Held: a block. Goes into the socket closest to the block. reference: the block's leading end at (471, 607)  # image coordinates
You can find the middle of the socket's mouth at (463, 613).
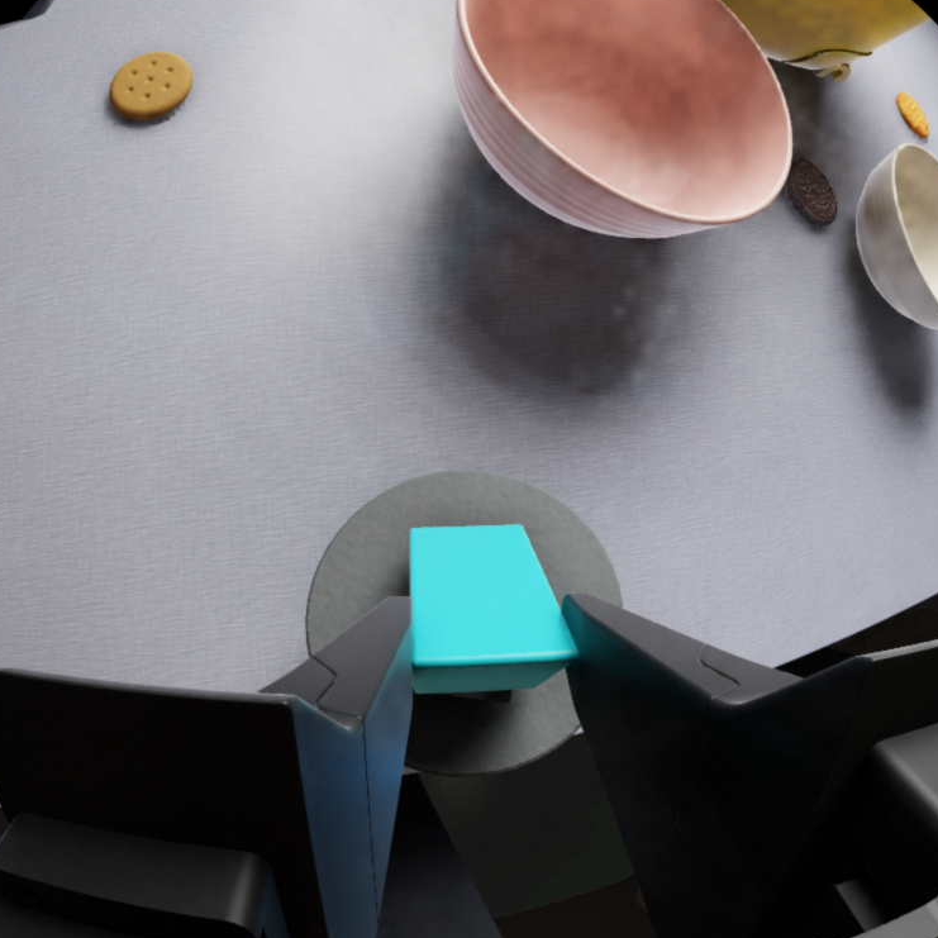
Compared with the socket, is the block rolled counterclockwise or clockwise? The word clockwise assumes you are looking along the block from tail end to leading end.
counterclockwise

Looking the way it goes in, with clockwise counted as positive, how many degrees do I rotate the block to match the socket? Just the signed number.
+12

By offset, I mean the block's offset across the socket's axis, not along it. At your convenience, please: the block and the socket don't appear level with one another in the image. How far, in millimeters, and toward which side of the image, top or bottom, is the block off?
Toward the bottom, 0.6 mm

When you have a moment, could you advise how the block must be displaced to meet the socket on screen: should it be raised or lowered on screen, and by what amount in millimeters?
Raised, 0.6 mm

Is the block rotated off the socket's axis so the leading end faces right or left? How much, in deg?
left, 5°

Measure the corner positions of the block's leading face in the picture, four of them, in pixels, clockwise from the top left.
(409, 530), (522, 526), (537, 688), (413, 694)

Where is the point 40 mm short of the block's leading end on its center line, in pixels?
(488, 547)

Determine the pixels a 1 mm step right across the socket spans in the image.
4.0

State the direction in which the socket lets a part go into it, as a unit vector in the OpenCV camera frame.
[0.07, 0.45, 0.89]

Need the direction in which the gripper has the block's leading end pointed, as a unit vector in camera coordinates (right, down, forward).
[-0.01, 0.46, 0.89]

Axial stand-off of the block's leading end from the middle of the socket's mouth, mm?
Can't tell exactly from nearly end-on: about 0 to 16 mm. A side view would settle it.

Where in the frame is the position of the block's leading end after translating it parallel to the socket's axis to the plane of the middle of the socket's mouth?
(471, 615)

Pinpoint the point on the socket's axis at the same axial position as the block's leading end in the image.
(463, 605)
